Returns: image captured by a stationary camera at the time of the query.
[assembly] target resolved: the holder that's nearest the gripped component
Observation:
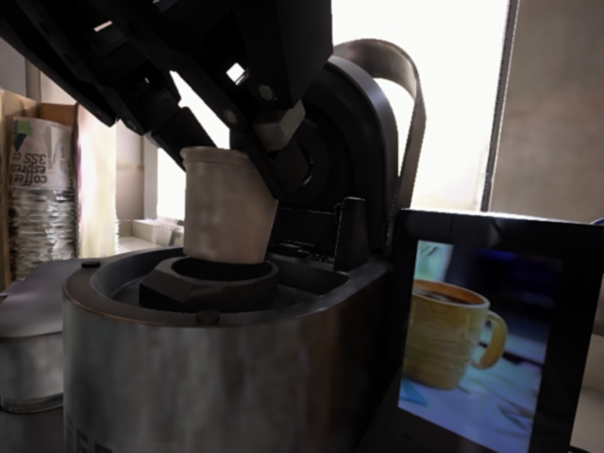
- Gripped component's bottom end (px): [224, 257]
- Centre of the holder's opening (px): [224, 266]
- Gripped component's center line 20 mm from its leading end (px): [230, 215]
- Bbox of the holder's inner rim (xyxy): [170, 255, 272, 281]
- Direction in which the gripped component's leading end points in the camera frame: [-0.14, 0.99, -0.02]
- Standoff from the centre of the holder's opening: 4.1 mm
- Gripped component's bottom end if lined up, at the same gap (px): [224, 258]
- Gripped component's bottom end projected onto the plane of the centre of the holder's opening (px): [224, 266]
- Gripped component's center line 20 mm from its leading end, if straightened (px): [226, 215]
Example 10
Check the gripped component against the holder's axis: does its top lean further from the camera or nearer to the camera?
Further
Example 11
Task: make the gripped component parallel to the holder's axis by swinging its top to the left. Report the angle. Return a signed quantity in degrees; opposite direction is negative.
6
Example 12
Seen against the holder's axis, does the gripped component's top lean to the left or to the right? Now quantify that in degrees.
6° right
